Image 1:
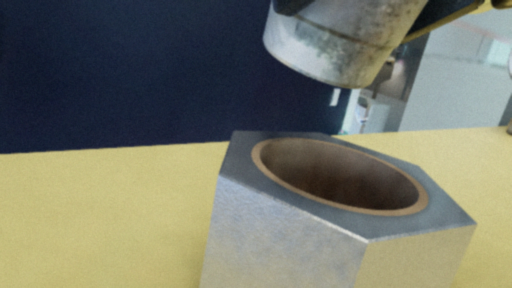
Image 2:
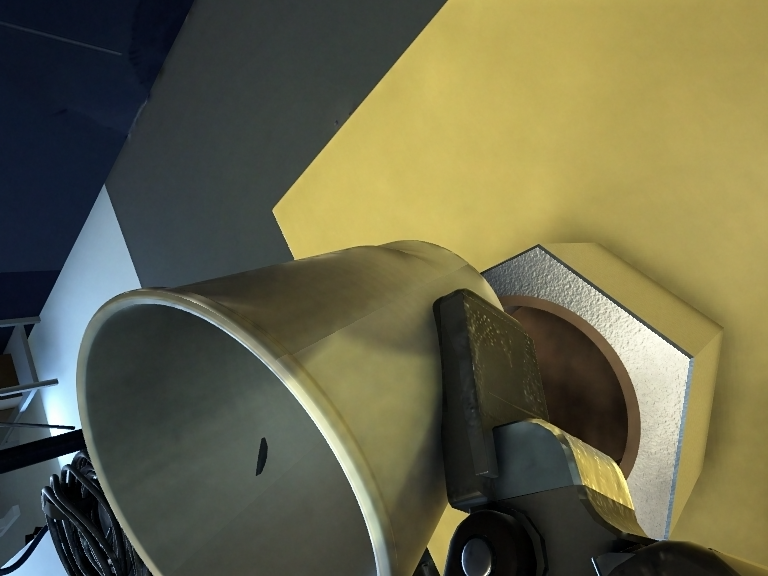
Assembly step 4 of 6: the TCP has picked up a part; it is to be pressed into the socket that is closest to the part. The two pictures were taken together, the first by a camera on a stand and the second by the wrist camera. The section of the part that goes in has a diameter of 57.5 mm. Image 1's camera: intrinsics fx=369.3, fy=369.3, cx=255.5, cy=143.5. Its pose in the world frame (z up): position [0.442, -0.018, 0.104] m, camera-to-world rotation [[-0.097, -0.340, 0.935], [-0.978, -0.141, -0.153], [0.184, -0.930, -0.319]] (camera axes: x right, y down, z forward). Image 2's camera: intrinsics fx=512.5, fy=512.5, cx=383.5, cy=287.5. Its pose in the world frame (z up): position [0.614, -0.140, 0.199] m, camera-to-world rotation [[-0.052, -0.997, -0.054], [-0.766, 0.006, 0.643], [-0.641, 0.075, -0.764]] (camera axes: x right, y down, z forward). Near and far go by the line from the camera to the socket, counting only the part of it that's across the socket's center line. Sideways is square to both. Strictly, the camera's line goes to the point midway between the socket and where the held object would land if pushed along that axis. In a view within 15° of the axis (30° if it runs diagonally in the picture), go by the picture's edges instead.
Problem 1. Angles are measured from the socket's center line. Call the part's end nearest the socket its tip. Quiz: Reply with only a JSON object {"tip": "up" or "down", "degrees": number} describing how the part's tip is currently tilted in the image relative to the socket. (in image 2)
{"tip": "up", "degrees": 15}
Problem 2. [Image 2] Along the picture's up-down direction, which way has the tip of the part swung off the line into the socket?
Upward
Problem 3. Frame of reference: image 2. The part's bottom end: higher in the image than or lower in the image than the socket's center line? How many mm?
higher, 29.4 mm
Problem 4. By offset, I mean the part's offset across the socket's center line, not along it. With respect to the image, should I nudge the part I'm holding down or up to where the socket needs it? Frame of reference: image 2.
down
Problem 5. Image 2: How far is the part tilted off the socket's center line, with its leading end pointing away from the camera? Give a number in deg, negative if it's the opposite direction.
+1
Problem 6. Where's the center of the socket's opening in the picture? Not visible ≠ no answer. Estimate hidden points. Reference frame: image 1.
(336, 168)
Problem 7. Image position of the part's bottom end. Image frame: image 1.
(315, 62)
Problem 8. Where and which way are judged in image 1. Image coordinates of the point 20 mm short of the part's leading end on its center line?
(335, 15)
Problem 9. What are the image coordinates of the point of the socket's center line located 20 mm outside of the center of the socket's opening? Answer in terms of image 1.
(350, 119)
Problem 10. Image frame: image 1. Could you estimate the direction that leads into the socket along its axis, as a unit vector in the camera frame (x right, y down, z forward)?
[-0.18, 0.93, 0.32]
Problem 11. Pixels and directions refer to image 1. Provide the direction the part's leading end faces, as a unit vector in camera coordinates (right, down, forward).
[-0.32, 0.81, 0.50]
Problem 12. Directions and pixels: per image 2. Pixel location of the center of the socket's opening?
(522, 405)
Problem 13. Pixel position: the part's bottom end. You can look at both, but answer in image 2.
(423, 329)
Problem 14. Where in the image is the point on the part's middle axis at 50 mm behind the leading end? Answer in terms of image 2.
(299, 427)
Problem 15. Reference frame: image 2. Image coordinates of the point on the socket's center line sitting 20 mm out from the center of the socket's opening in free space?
(490, 423)
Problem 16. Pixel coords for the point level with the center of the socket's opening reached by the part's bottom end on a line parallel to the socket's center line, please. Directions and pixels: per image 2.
(489, 314)
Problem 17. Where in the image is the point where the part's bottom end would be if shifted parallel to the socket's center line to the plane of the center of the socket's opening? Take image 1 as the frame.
(296, 141)
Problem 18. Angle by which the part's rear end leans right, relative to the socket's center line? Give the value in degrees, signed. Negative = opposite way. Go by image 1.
+11
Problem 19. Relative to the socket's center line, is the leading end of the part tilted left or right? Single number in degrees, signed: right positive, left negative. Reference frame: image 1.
-11
